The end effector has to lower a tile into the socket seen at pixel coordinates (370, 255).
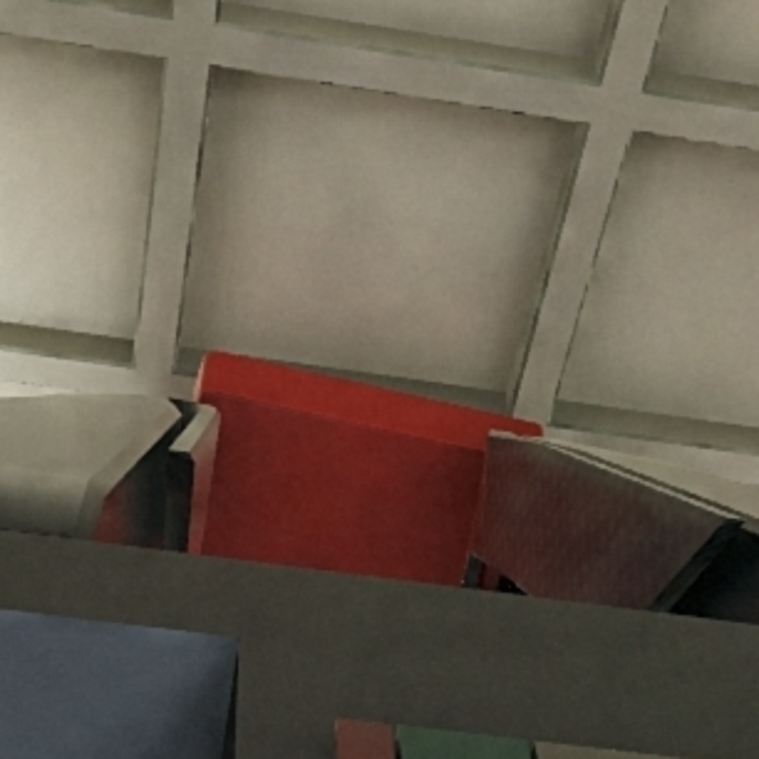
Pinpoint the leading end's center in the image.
(333, 510)

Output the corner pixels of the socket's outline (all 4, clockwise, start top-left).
(211, 66), (588, 125), (508, 419), (173, 372)

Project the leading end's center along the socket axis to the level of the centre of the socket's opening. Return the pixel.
(336, 430)

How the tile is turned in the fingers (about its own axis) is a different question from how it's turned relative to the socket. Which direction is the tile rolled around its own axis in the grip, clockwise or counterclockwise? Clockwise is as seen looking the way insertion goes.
Clockwise

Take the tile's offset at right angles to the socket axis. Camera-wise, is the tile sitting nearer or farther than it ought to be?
farther

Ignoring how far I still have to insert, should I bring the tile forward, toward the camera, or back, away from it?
I should bring it forward.

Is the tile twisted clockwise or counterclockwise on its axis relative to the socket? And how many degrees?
6° clockwise

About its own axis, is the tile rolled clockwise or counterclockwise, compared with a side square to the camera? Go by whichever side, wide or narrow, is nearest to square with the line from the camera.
Clockwise

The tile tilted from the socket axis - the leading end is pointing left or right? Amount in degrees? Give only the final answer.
1° left

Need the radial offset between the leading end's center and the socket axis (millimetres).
17
